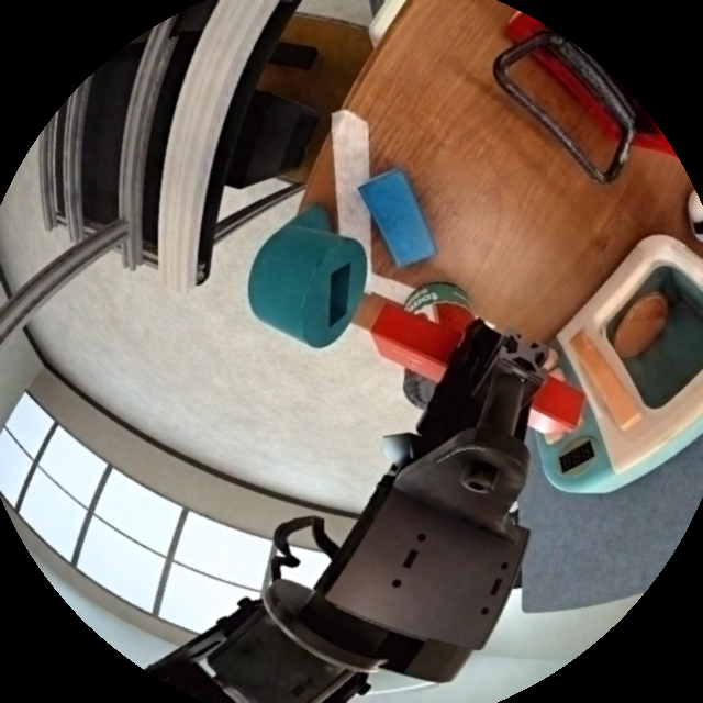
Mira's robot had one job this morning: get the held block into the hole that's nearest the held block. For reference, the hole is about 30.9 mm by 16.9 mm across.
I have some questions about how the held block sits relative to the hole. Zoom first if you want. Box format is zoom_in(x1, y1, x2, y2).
zoom_in(280, 150, 670, 540)
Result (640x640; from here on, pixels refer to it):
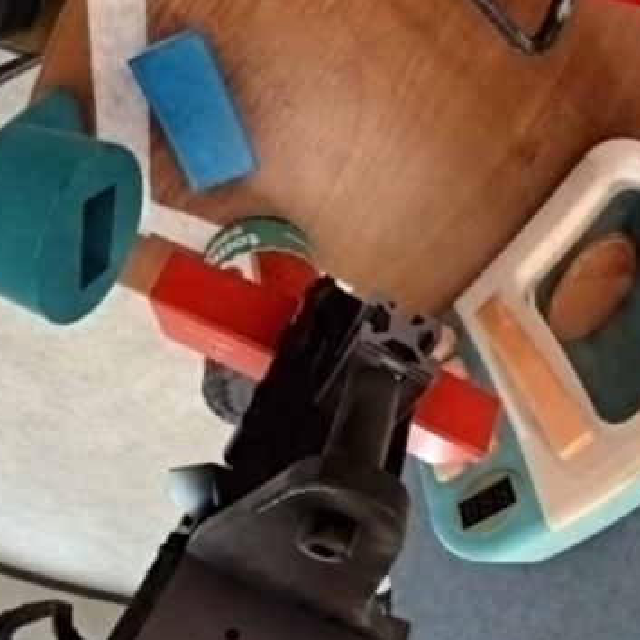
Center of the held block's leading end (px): (168, 296)
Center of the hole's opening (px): (97, 238)
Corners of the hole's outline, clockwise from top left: (83, 201), (116, 182), (109, 267), (80, 292)
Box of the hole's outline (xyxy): [80, 182, 116, 292]
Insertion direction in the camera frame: [-0.85, -0.40, 0.34]
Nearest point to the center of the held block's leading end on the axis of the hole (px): (184, 272)
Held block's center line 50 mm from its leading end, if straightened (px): (343, 375)
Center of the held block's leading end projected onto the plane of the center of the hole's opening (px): (78, 259)

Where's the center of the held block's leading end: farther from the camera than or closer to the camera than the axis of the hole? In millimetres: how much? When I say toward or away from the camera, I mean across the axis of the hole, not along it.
Closer, 6.4 mm

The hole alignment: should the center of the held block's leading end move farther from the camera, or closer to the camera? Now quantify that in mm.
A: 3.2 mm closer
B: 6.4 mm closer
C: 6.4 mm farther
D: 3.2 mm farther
C

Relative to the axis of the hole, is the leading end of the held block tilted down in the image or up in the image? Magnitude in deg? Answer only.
0 degrees

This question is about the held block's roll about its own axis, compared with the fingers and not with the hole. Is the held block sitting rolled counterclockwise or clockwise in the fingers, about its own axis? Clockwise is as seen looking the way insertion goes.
Counterclockwise

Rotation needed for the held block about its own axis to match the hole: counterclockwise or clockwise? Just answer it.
Clockwise

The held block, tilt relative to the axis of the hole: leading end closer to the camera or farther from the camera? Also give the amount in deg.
Farther, 2 degrees

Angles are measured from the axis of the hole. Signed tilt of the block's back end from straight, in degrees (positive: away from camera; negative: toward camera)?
-2°

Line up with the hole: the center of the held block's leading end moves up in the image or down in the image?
Up

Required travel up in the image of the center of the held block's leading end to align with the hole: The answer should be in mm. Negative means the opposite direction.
+7.9

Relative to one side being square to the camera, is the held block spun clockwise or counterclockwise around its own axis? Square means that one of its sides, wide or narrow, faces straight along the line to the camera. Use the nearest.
Clockwise
